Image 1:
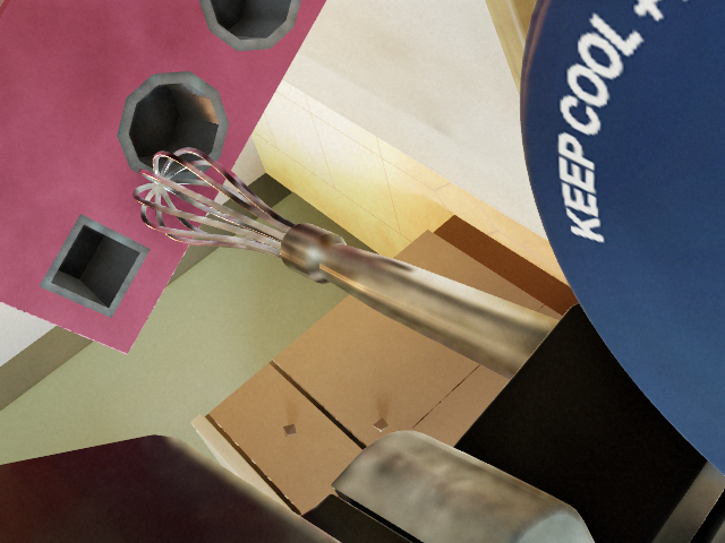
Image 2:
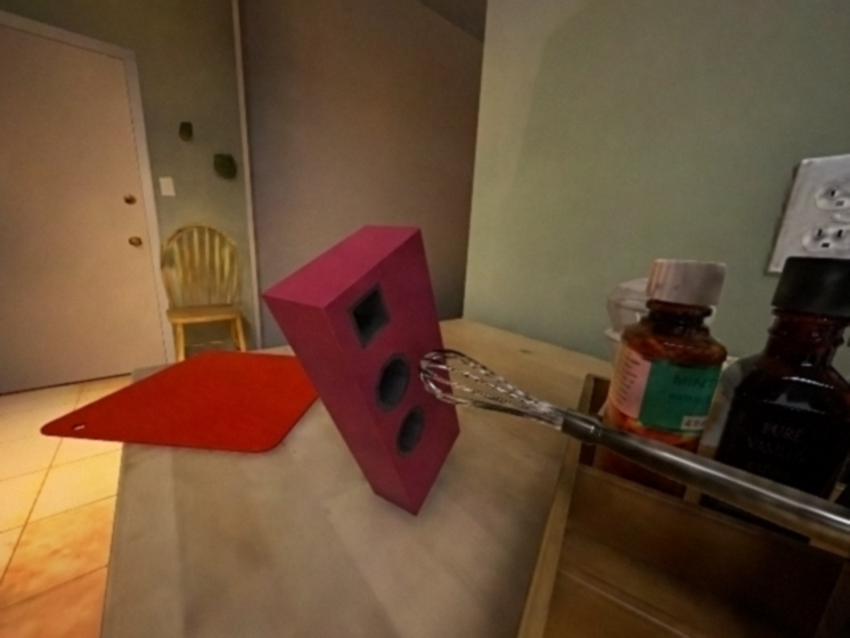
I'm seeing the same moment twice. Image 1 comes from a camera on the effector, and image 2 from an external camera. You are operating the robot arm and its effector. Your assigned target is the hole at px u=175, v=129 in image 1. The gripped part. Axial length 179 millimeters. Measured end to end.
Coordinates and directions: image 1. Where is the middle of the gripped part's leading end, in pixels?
(159, 183)
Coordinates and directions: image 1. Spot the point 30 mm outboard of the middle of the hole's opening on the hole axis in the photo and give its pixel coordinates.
(227, 146)
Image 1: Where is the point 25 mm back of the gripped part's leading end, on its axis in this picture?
(213, 207)
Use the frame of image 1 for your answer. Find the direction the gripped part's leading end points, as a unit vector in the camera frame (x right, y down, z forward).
[-0.61, -0.27, 0.75]
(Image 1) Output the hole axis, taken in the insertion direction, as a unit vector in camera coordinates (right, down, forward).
[-0.54, -0.25, 0.80]
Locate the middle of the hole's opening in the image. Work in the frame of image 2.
(394, 382)
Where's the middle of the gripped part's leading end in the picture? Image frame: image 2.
(422, 364)
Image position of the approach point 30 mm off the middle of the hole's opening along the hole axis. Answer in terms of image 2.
(454, 402)
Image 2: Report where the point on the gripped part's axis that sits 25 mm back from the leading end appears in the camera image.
(478, 386)
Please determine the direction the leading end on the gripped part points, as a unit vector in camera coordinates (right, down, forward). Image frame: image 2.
[-0.81, -0.24, 0.53]
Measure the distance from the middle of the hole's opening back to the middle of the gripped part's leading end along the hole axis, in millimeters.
15.7 mm
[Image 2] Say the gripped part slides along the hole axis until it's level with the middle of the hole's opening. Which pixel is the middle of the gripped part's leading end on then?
(390, 355)
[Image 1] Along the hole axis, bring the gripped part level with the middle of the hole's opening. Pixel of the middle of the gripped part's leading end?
(135, 171)
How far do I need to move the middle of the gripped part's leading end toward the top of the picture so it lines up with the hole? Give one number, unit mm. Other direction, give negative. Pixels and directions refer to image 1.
12.6
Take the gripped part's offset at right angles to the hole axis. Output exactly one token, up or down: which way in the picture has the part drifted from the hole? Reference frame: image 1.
down
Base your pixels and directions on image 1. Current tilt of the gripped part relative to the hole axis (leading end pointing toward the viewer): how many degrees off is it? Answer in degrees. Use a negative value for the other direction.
5
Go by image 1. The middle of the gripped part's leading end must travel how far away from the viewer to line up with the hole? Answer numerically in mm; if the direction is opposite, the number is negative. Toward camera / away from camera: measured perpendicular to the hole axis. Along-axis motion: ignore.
5.1
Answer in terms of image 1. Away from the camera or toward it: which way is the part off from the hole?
toward
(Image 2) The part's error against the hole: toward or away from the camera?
Toward
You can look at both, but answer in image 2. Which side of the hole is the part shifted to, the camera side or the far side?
The camera side, 8.8 mm.
